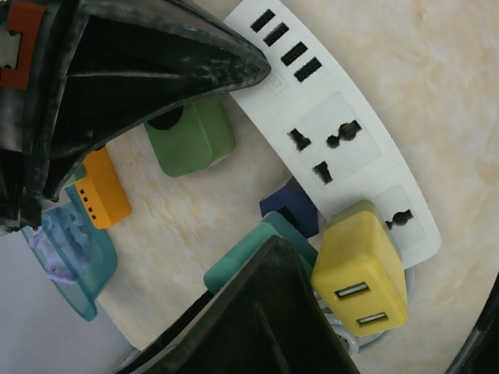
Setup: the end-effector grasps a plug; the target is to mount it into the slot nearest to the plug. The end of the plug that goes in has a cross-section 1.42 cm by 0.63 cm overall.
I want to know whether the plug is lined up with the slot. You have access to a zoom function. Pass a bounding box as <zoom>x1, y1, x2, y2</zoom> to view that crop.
<zoom>250, 180, 350, 280</zoom>
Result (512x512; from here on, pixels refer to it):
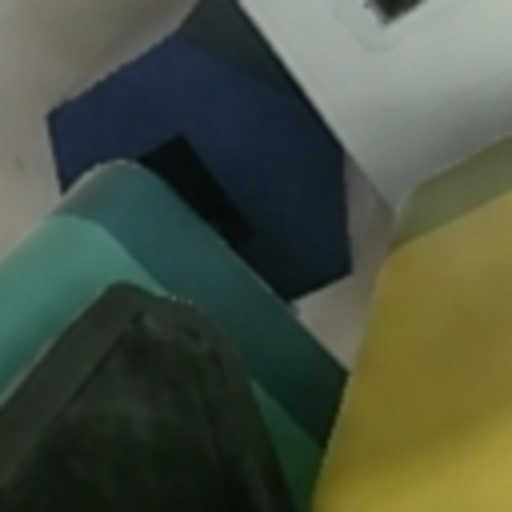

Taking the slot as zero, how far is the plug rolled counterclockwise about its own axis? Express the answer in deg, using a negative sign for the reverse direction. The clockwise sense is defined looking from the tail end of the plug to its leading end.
+12

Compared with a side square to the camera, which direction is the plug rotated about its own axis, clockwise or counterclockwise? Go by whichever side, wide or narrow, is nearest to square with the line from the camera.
clockwise

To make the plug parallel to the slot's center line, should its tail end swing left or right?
right

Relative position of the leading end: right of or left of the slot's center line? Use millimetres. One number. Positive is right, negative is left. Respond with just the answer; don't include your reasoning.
+8.9

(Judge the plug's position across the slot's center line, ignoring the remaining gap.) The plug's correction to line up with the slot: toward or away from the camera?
Toward
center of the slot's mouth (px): (196, 197)
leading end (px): (246, 271)
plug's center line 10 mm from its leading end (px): (215, 316)
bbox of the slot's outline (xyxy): [134, 133, 257, 259]
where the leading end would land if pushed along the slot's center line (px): (249, 264)
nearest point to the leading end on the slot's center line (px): (192, 204)
